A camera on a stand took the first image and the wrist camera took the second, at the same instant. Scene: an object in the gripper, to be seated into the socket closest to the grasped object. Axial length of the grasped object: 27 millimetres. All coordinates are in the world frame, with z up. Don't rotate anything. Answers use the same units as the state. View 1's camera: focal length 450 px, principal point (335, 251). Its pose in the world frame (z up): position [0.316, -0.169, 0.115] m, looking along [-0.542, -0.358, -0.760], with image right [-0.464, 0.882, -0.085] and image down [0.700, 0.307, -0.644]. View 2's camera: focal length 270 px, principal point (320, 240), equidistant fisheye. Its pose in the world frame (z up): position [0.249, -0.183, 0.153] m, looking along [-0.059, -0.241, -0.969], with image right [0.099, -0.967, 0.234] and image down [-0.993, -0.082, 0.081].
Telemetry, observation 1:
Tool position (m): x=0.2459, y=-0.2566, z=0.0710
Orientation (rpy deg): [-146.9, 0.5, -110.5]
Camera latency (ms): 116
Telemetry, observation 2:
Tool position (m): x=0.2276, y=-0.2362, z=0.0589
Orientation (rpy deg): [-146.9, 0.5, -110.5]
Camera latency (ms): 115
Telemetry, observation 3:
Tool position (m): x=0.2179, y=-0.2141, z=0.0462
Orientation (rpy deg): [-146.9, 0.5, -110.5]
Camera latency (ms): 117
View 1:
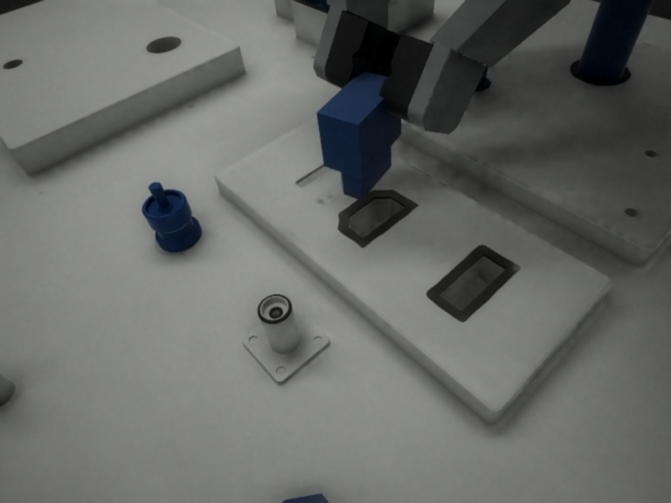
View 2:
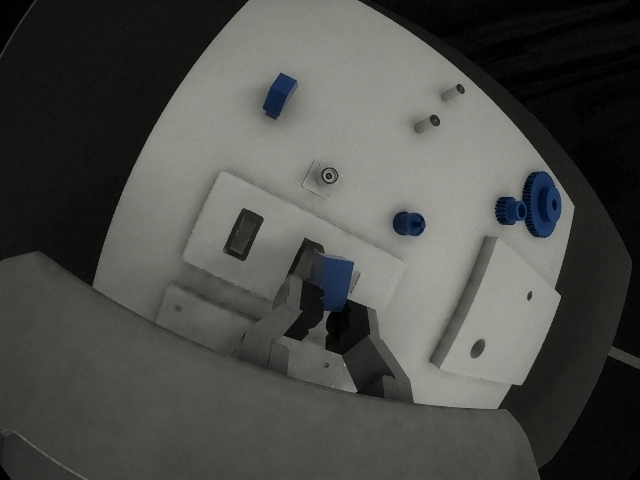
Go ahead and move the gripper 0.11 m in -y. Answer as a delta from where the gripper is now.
x=0.0000, y=-0.1100, z=0.0000
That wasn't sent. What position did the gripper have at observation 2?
x=0.2276, y=-0.2362, z=0.0589
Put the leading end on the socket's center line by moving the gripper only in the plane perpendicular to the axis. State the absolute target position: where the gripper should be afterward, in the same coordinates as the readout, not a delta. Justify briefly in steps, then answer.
Now at x=0.2179, y=-0.2141, z=0.0462
Move by x=0.0022, y=0.0034, z=0.0000
x: 0.2179 + 0.0022 = 0.2201
y: -0.2141 + 0.0034 = -0.2107
z: 0.0462 + 0.0000 = 0.0462
Final answer: x=0.2201, y=-0.2107, z=0.0462
